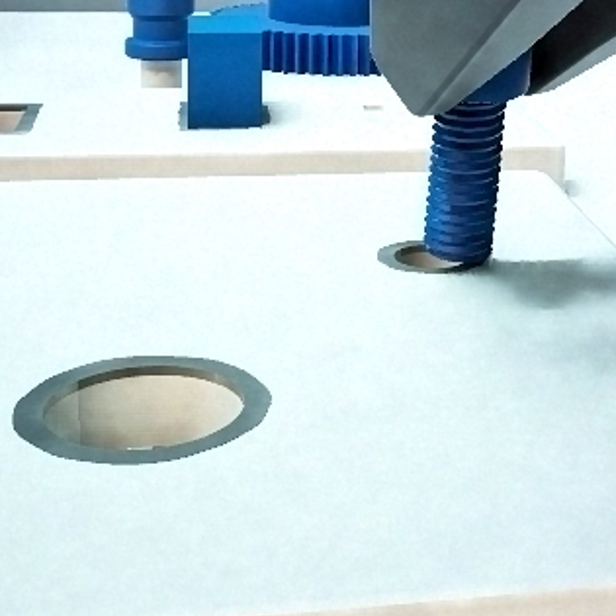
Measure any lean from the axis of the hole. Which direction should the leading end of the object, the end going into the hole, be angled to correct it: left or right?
right

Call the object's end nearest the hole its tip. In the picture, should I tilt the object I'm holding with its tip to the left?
No

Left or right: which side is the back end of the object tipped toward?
Right

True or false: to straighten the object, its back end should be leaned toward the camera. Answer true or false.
false

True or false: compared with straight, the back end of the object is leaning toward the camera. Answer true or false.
true

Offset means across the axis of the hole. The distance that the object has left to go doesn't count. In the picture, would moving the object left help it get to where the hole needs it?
Yes

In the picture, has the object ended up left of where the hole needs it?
No

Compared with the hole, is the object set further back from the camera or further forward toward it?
Further forward

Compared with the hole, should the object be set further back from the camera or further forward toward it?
Further back
